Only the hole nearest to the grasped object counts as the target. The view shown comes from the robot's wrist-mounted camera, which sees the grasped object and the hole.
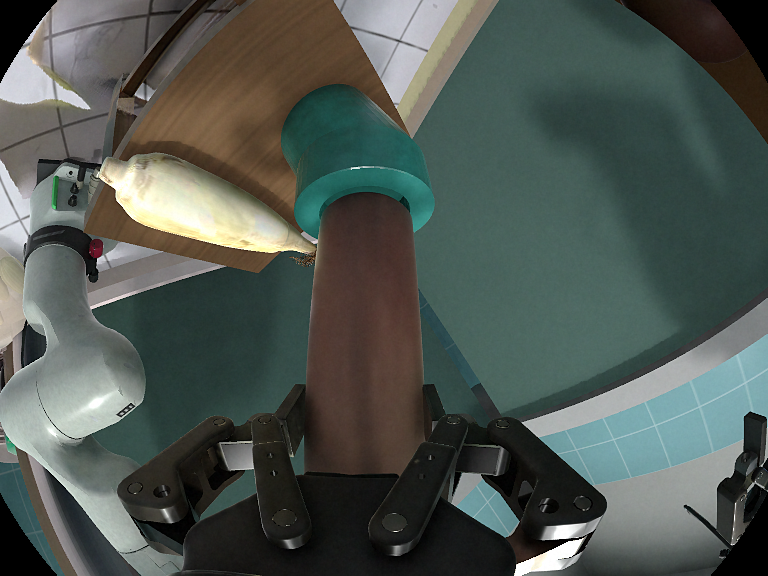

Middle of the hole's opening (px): (364, 214)
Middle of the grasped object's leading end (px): (366, 221)
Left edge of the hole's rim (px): (319, 218)
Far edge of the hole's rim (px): (366, 237)
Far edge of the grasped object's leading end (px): (368, 246)
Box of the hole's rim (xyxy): [318, 185, 410, 237]
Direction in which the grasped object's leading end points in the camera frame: [-0.02, -0.90, 0.44]
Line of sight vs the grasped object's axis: 51°
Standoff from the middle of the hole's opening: 6 mm
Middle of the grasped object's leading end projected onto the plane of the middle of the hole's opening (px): (365, 214)
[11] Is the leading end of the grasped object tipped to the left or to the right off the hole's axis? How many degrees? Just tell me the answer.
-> Right, 4°
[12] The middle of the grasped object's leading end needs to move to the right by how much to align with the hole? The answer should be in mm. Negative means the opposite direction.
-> -1
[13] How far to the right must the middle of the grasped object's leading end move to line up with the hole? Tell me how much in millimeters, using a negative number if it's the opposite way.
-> -1
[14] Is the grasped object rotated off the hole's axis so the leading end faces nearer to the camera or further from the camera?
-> Further
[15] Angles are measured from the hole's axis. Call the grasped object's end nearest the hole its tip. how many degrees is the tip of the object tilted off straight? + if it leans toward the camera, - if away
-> -7°
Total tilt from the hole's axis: 8°
